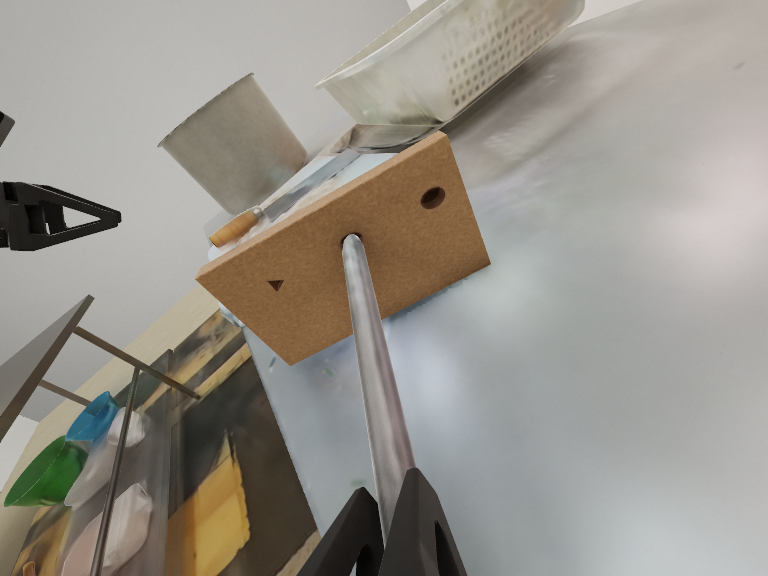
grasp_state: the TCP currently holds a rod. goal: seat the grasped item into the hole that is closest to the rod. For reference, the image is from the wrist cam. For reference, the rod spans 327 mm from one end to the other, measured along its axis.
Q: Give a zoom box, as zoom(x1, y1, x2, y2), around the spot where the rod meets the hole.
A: zoom(280, 180, 410, 310)
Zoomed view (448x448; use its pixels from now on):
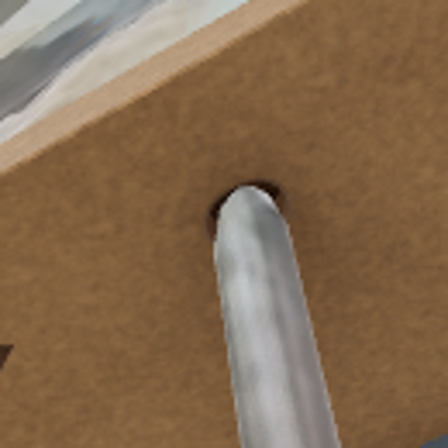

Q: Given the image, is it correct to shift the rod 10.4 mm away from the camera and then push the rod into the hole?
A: Not yet. Swing the rod's tail end 10° toward the camera, pivoting on its leading end. Then make that move, and guide it straight in.

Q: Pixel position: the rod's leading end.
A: (243,197)

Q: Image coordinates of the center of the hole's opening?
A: (248,217)

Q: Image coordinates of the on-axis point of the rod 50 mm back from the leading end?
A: (279,382)

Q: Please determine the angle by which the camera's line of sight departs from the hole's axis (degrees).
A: 27°

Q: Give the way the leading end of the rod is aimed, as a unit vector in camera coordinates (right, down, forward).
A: [-0.19, -0.69, 0.69]

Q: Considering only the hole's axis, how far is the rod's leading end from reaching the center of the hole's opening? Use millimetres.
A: 12.1 mm

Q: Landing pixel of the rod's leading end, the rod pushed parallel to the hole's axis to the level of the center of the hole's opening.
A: (237,170)

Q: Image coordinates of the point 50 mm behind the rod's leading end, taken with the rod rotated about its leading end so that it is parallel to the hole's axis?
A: (273,338)
